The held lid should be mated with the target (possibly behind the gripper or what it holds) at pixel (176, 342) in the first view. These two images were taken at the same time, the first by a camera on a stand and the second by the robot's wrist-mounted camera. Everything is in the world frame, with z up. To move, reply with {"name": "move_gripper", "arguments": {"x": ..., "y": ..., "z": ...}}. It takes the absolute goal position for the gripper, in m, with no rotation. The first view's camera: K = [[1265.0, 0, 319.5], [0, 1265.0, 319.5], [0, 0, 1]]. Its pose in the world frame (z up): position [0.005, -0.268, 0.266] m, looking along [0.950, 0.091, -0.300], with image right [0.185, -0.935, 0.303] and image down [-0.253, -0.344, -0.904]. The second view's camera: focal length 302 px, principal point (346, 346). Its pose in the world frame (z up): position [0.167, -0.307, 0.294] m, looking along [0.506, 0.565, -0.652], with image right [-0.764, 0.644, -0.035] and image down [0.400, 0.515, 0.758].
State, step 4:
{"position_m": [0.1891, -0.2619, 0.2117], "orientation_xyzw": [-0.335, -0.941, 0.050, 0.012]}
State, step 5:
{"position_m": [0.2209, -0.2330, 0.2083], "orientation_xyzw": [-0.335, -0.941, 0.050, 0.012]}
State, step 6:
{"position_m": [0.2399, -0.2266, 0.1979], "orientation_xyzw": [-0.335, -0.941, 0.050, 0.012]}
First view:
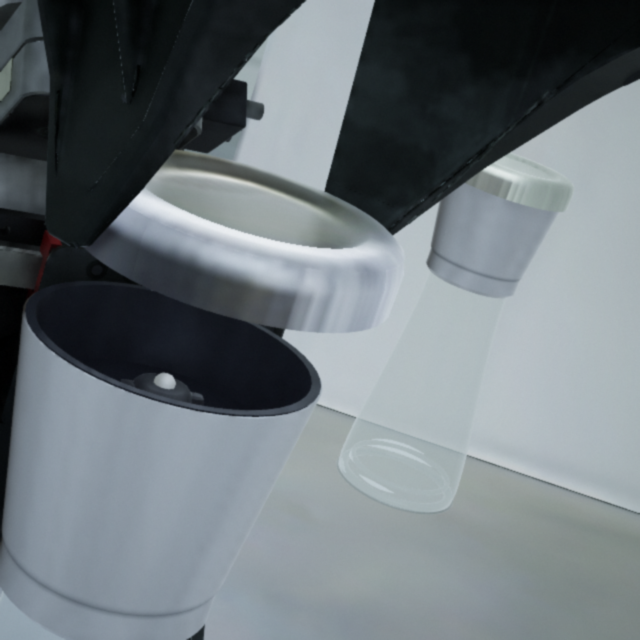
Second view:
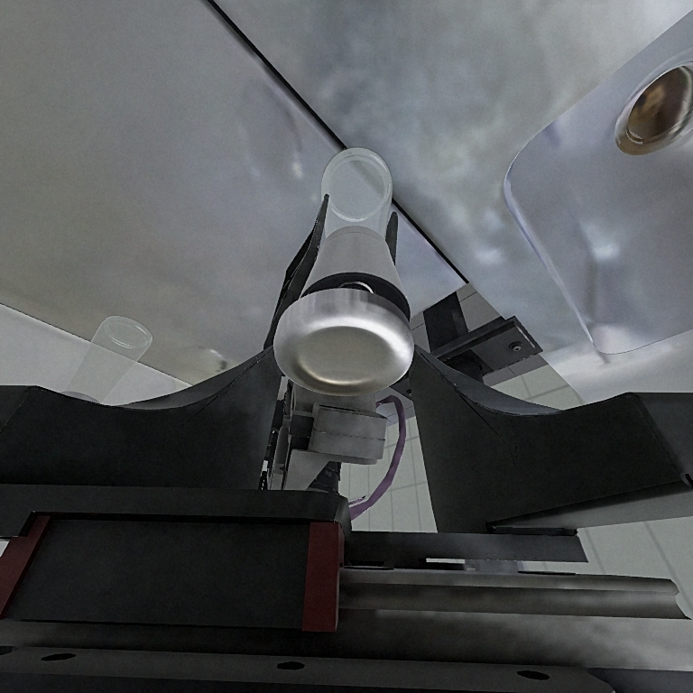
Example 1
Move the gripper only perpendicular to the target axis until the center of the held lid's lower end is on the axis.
{"name": "move_gripper", "arguments": {"x": 0.2399, "y": -0.2203, "z": 0.1979}}
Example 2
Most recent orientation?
[-0.335, -0.941, 0.050, 0.012]
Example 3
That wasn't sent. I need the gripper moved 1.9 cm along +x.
{"name": "move_gripper", "arguments": {"x": 0.2589, "y": -0.2266, "z": 0.1979}}
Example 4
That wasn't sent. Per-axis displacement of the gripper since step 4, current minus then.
[0.0508, 0.0353, -0.0138]
